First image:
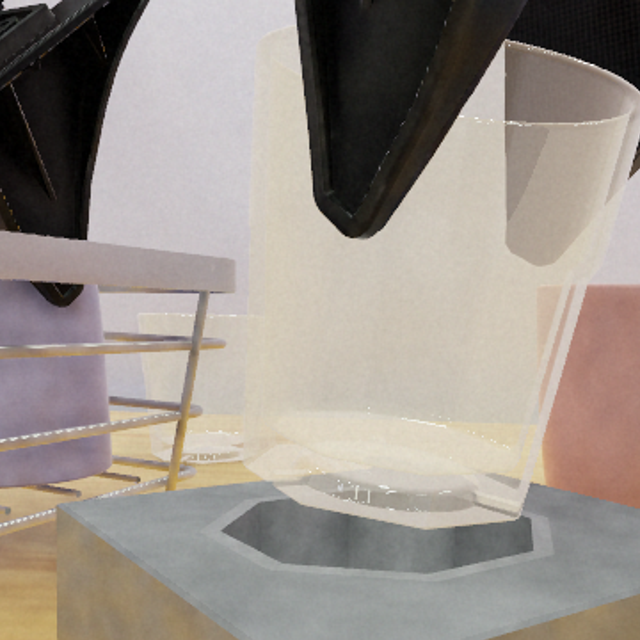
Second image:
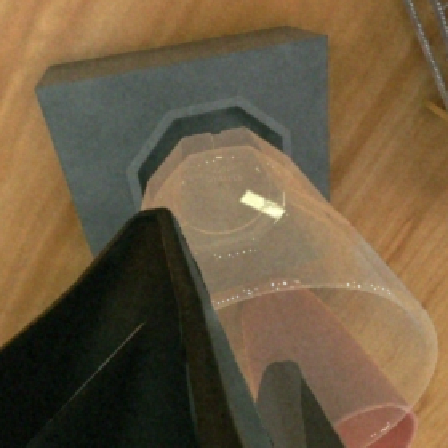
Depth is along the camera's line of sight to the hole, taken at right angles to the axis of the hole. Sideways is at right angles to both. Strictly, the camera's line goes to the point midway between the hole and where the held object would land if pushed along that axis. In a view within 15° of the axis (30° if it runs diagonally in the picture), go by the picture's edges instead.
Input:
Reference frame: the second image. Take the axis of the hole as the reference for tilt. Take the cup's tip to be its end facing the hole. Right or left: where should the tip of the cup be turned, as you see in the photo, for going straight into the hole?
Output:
left
